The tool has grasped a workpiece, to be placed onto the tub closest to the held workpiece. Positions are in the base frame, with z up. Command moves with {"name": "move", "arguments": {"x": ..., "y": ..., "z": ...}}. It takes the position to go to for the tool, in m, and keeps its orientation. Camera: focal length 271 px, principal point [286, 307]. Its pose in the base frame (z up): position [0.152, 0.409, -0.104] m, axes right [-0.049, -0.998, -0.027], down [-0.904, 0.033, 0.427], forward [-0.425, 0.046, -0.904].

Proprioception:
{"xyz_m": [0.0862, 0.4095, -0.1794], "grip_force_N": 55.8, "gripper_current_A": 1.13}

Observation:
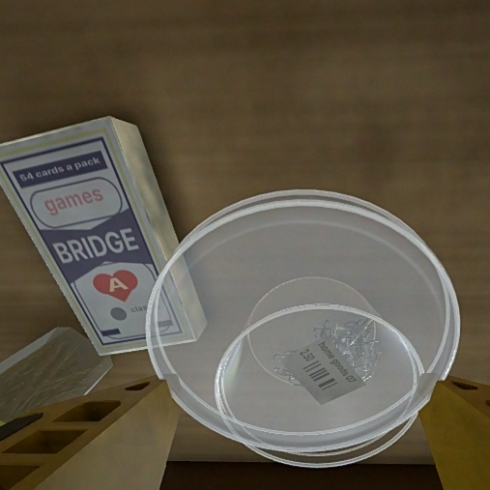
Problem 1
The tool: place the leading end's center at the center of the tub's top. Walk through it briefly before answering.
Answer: Now at [0.0862, 0.4095, -0.1794]
Move by [-0.0332, -0.0069, -0.0087]
x: 0.0862 - 0.0332 = 0.0530
y: 0.4095 - 0.0069 = 0.4026
z: -0.1794 - 0.0087 = -0.1881
So: {"name": "move", "arguments": {"x": 0.0530, "y": 0.4026, "z": -0.1881}}
